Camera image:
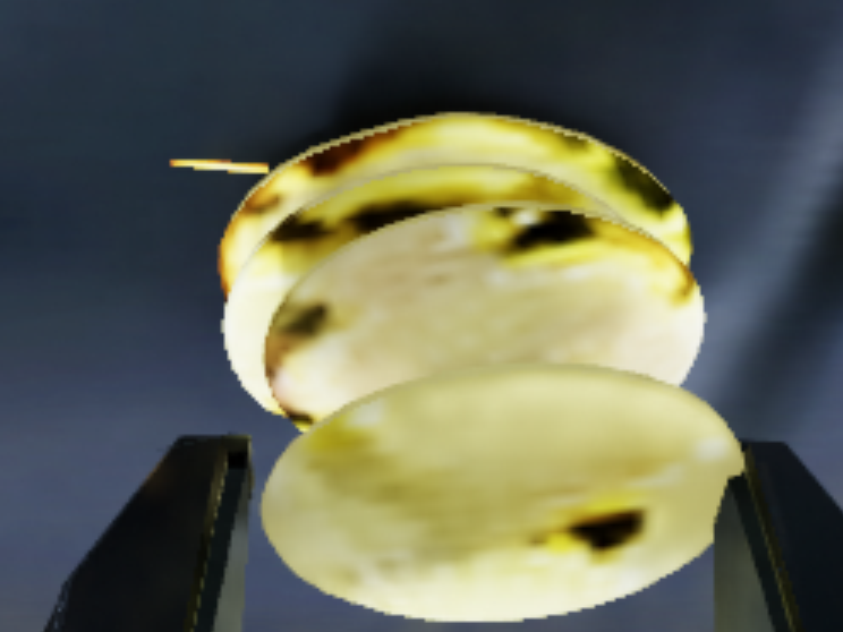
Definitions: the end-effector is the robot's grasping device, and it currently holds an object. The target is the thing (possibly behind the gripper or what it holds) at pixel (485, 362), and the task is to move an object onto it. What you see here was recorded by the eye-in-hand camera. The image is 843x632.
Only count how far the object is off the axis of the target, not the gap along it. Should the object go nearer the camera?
No
